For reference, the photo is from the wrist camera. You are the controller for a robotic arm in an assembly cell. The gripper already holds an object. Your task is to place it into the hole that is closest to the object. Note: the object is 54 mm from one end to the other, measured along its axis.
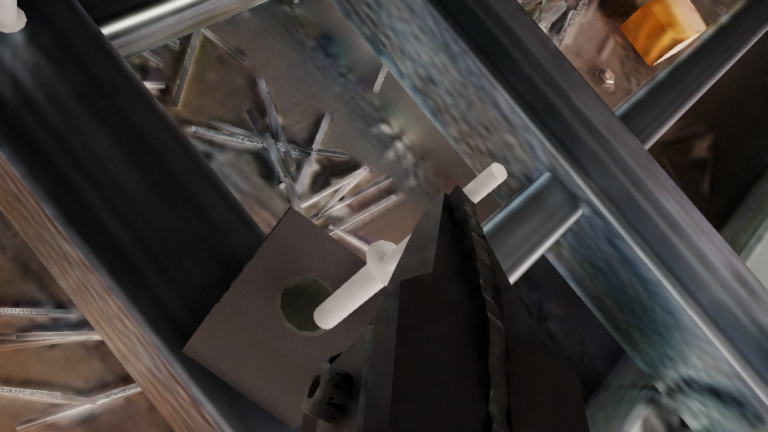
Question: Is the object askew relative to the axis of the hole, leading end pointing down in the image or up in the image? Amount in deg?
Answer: down, 7°
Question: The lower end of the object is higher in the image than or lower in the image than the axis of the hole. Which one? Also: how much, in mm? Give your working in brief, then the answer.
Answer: Leading end at (324, 317), hole at (307, 304)
Gap along the axis ≈ 0.9 mm
Pushed straight in, it lands at (323, 319)
Its miss has a component of 12.5 px down in the image
Scale that way ≈ 4.9 px/mm
Offset = 12.5 / 4.9 = 2.6 mm
Answer: lower, 2.6 mm
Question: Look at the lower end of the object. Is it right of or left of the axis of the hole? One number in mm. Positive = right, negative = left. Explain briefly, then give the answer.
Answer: Leading end at (324, 317), hole at (307, 304)
Gap along the axis ≈ 0.9 mm
Pushed straight in, it lands at (323, 319)
Its miss has a component of 16.2 px right
Scale that way ≈ 4.89 px/mm
Offset = 16.2 / 4.89 = 3.3 mm
Answer: 3.3
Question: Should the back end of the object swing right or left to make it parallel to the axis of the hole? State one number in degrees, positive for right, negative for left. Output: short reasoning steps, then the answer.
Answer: Leading end at (324, 317)
50 mm back along its center line: (481, 185)
If it were straight, that would be at (452, 212)
The difference has a component of 34.5 px right
At about 6.31 px/mm, that's 34.5 / 6.31 = 5.5 mm
Its back end leans asin(5.5 / 50) = 6° that way, so its leading end points left
Answer: -6
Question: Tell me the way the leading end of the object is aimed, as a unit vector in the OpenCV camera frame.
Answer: [-0.51, 0.48, 0.71]
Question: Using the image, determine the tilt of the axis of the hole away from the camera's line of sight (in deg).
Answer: 26°
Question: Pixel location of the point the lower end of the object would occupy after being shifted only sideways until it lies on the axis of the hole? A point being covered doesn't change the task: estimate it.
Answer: (309, 302)
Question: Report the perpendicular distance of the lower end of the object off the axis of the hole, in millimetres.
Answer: 4.2 mm
